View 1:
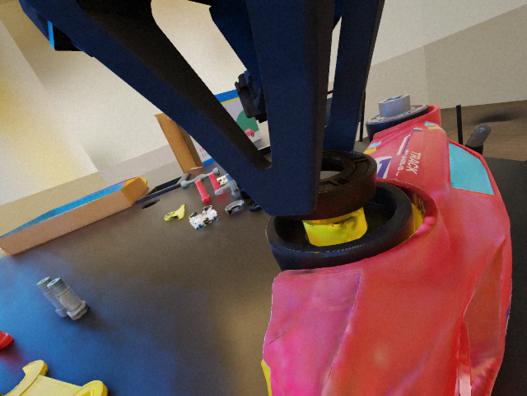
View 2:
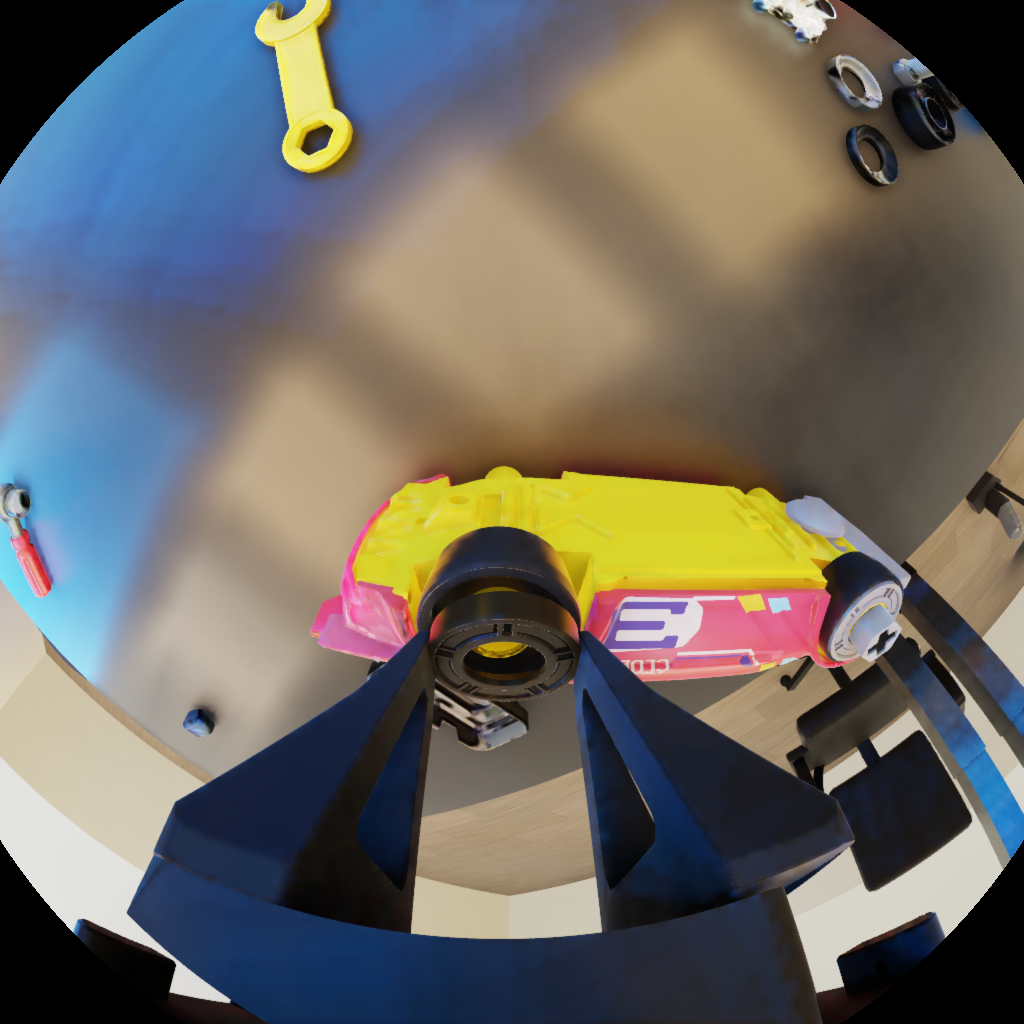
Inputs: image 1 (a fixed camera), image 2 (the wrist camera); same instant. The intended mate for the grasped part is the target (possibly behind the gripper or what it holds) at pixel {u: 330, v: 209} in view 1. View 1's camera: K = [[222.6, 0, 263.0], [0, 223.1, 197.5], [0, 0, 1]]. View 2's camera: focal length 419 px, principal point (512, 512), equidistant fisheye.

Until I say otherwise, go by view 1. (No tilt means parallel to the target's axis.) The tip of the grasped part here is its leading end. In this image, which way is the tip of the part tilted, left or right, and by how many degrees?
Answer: Left, 9 degrees
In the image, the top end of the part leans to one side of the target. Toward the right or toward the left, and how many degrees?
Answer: Toward the right, 9°
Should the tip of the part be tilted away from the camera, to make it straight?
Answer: No
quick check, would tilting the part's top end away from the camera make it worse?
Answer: no
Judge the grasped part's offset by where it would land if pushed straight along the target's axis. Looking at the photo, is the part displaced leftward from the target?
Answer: Yes
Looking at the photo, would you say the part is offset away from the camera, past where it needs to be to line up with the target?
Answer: Yes
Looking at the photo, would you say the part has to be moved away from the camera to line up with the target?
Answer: No
